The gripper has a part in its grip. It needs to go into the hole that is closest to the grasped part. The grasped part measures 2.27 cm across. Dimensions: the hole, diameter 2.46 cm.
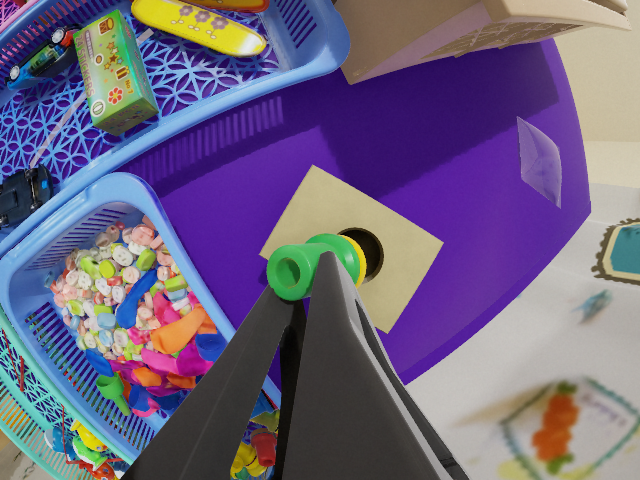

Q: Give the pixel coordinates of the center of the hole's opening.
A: (355, 256)
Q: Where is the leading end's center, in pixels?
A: (337, 265)
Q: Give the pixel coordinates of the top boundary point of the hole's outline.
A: (355, 227)
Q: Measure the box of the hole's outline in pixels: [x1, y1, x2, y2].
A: [326, 227, 383, 285]
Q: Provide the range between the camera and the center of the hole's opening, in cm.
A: 12.1 cm
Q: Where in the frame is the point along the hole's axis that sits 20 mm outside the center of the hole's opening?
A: (354, 258)
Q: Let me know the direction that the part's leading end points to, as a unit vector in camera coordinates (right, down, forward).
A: [0.49, 0.01, 0.87]
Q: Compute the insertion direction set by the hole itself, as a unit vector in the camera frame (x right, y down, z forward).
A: [0.13, 0.02, 0.99]
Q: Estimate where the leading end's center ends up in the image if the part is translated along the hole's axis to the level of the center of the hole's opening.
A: (340, 262)
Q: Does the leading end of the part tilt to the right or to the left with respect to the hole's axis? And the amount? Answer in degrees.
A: right, 22°
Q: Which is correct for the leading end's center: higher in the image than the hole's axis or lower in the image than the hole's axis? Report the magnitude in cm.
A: lower, 0.26 cm
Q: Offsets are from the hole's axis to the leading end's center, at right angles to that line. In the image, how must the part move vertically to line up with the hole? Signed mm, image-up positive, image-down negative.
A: +2.6 mm
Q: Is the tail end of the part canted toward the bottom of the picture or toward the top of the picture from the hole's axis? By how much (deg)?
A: 0°
